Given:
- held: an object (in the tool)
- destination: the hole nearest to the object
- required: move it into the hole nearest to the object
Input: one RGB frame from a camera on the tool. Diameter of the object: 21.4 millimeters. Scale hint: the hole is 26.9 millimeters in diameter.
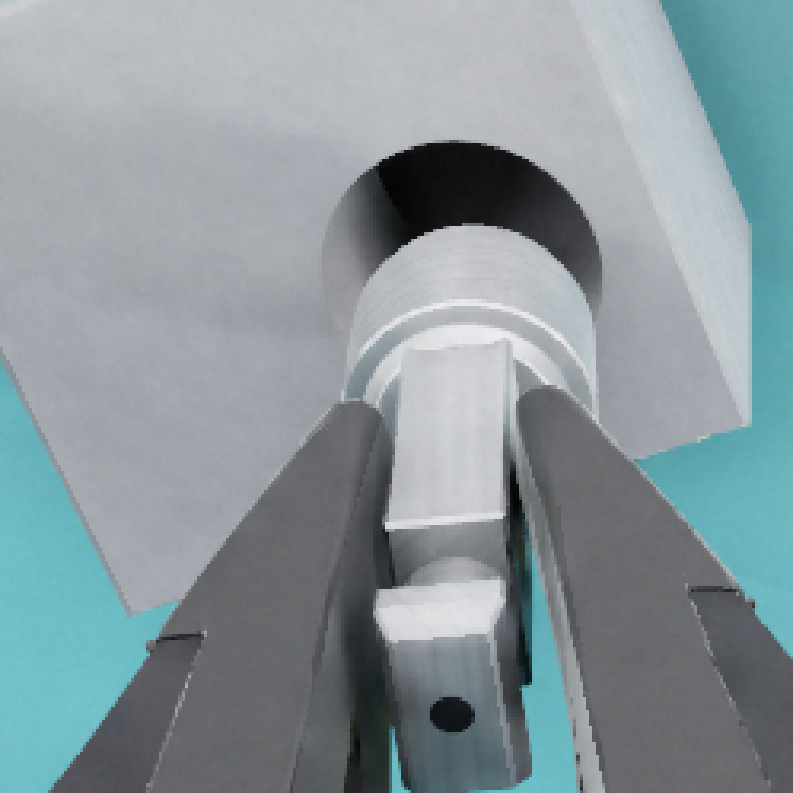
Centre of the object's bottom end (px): (473, 322)
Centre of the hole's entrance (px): (460, 274)
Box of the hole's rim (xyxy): [320, 141, 602, 401]
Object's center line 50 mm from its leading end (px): (455, 661)
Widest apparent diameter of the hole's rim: 285 px
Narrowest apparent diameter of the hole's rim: 257 px
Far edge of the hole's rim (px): (427, 397)
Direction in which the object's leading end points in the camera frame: [0.04, -0.35, 0.94]
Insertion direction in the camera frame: [0.12, -0.31, 0.94]
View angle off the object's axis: 28°
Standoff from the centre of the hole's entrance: 13.0 mm
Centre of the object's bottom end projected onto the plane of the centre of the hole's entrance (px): (488, 263)
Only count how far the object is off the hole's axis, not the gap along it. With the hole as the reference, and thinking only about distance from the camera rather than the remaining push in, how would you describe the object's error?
Closer to the camera than the target
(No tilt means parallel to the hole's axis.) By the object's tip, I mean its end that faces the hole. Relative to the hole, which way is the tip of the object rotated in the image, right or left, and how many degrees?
Left, 5 degrees
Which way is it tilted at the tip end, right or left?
left
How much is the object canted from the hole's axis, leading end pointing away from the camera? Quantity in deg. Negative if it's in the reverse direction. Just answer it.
-1
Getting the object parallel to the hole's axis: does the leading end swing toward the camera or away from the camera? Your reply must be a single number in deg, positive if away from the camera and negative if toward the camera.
+1
